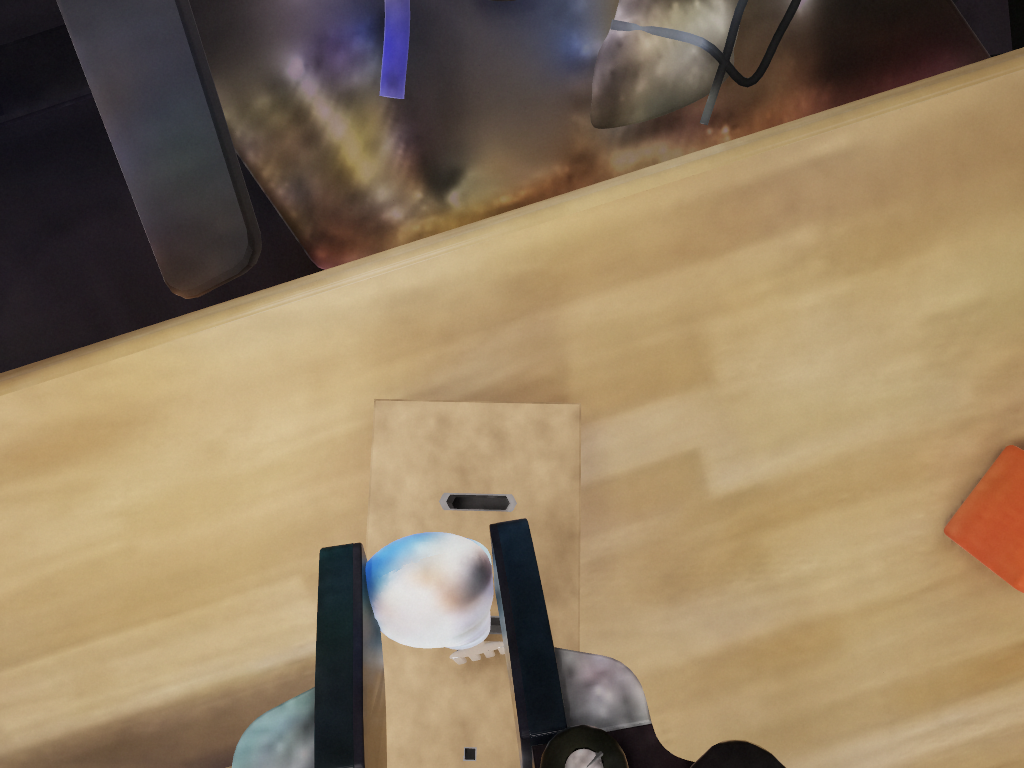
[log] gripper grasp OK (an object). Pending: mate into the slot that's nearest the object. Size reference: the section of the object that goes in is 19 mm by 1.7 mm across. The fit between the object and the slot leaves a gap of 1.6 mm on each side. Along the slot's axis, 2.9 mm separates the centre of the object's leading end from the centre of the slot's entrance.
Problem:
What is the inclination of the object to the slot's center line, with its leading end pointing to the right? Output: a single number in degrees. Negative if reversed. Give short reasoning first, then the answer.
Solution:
Leading end at (483, 656)
50 mm back along its center line: (469, 637)
If it were straight, that would be at (472, 686)
The difference has a component of 3.8 px to the left
At about 3.68 px/mm, that's 3.8 / 3.68 = 1.0 mm
Its rear end leans asin(1.0 / 50) = 1° that way, so its leading end points to the right
Answer: 1

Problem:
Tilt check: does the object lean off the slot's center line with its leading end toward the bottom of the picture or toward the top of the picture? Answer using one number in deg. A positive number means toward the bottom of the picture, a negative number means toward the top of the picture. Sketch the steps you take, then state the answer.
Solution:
Leading end at (483, 656)
50 mm back along its center line: (469, 637)
If it were straight, that would be at (472, 686)
The difference has a component of 47.9 px toward the top of the picture
At about 3.87 px/mm, that's 47.9 / 3.87 = 12.4 mm
Its rear end leans asin(12.4 / 50) = 14° that way, so its leading end points toward the bottom of the picture
Answer: 14

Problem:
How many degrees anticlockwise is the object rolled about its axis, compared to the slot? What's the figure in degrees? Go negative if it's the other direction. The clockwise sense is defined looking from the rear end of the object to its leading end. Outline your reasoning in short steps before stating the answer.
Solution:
Across its leading end, its midline runs from (457, 662) to (508, 650)
Matched to the slot, that would run from (457, 655) to (509, 657)
So it's rolled about 14° anticlockwise
Answer: 14

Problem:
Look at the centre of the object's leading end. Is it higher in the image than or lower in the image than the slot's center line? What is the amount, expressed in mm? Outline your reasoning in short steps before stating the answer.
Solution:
Leading end at (483, 656), slot at (474, 624)
Gap along the axis ≈ 2.9 mm
Pushed straight in, it lands at (483, 655)
Its miss has a component of 30.7 px toward the bottom of the picture
Scale that way ≈ 3.1 px/mm
Offset = 30.7 / 3.1 = 9.9 mm
Answer: Lower, 9.9 mm

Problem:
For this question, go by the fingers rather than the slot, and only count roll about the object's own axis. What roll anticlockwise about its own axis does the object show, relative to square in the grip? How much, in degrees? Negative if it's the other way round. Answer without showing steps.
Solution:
3
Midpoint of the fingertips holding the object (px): (428, 564)
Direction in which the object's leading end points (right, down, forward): [0.04, 0.43, 0.90]
